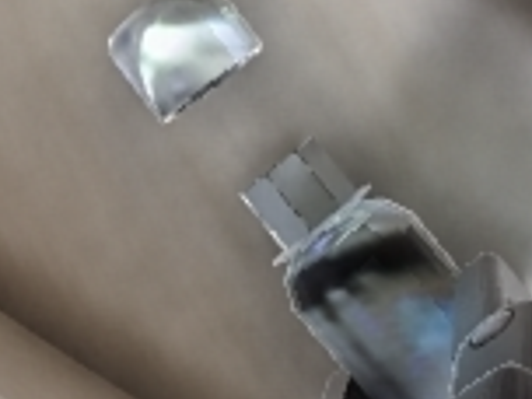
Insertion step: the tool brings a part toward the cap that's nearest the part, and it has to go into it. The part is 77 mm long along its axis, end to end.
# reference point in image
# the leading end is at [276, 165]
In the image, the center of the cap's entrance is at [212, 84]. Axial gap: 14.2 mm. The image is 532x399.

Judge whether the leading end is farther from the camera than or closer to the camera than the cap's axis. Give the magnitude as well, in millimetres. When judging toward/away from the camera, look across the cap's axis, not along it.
Can't tell exactly from this view: probably between 20.0 mm closer and 9.0 mm farther. A closer look or another angle would help.
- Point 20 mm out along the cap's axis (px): [303, 199]
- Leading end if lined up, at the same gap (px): [276, 166]
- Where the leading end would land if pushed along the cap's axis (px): [213, 85]
